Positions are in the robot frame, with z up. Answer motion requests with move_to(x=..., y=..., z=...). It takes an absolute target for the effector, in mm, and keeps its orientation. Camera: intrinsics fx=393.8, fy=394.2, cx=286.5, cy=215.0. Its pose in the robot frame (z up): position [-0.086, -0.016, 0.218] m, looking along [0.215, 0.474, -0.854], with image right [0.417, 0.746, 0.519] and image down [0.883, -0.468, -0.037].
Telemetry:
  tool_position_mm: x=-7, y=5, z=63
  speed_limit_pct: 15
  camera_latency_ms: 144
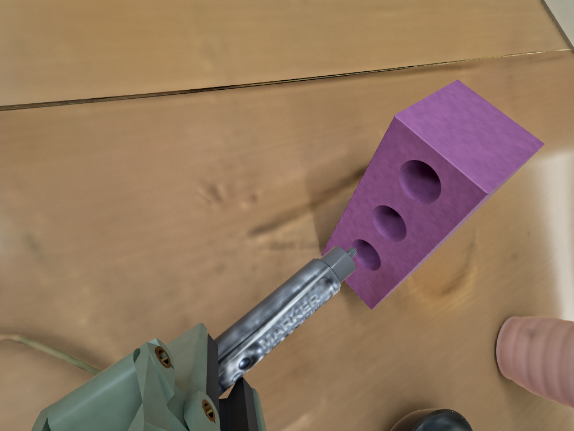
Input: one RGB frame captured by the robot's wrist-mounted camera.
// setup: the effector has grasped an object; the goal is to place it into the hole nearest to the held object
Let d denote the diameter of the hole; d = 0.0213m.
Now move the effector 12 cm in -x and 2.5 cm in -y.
move_to(x=-127, y=-20, z=63)

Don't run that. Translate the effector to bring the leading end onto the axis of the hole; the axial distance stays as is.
move_to(x=-7, y=5, z=63)
